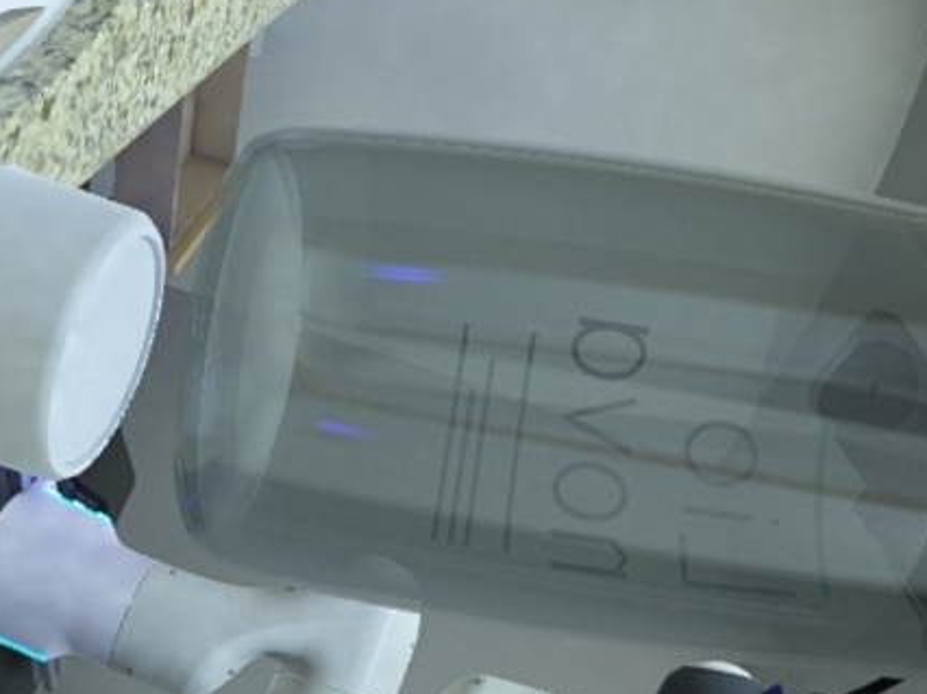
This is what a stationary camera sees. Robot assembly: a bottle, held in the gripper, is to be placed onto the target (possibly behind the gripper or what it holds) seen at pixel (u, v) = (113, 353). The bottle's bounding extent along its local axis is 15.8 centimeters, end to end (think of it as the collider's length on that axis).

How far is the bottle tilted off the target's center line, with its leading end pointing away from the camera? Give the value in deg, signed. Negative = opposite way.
5.2
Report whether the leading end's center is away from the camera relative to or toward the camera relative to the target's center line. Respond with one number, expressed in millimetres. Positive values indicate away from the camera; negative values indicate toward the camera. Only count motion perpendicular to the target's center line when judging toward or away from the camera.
10
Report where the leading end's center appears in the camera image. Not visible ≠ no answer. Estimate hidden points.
(243, 343)
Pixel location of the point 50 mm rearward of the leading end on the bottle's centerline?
(631, 401)
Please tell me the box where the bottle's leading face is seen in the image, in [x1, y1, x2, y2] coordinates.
[167, 129, 289, 553]
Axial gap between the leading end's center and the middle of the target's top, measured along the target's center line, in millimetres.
13 mm
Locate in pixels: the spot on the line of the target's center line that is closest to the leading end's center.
(214, 388)
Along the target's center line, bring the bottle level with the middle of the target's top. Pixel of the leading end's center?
(151, 313)
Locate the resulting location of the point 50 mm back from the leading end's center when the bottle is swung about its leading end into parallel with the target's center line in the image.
(606, 465)
